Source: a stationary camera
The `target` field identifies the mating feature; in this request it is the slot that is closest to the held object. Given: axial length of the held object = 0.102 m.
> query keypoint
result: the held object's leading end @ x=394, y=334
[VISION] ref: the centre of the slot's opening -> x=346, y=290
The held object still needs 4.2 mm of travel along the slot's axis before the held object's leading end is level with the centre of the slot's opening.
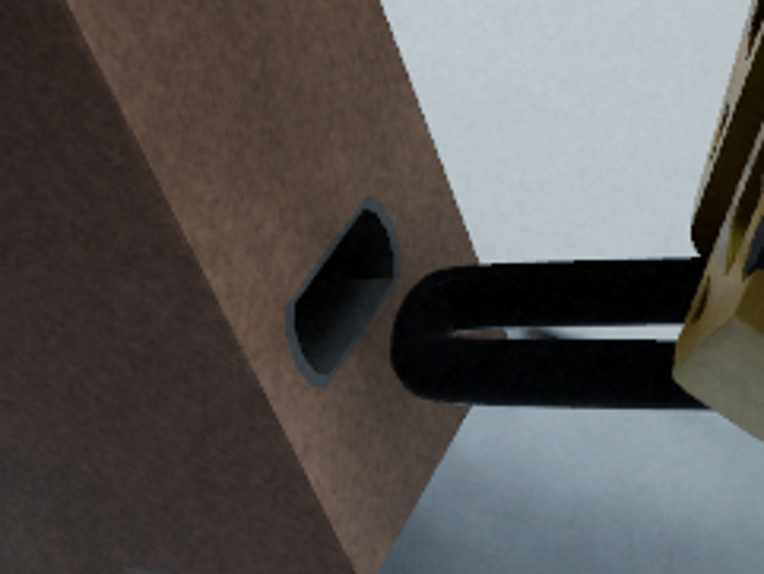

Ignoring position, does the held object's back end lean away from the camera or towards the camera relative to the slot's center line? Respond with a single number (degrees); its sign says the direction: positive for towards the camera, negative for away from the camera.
-16
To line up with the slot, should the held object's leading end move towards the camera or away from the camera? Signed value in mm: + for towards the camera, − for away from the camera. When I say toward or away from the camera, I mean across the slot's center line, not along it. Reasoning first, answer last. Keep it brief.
Leading end at x=394, y=334, slot at x=346, y=290
Gap along the axis ≈ 4.2 mm
Pushed straight in, it lands at x=364, y=333
Its miss has a component of 18.0 px away from the camera
Scale that way ≈ 4.69 px/mm
Offset = 18.0 / 4.69 = 3.8 mm
Final answer: 3.8
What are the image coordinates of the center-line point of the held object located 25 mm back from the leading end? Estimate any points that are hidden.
x=608, y=333
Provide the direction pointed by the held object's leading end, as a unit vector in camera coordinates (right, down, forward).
[-0.96, 0.01, 0.29]
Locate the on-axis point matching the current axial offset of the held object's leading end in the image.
x=376, y=290
